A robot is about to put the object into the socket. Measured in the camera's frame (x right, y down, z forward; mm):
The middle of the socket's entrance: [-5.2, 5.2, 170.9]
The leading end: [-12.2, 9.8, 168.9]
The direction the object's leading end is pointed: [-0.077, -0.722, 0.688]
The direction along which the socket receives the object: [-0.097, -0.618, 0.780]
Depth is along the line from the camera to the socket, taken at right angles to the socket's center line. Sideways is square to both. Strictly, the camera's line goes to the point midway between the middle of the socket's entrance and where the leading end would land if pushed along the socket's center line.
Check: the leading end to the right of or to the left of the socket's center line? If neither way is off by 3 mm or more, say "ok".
left
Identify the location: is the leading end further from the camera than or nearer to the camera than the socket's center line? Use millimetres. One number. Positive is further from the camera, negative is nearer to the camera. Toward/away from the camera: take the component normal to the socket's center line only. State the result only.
2.1
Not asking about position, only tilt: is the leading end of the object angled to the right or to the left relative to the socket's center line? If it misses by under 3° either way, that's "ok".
ok
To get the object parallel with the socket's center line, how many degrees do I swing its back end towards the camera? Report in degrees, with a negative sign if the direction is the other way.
8
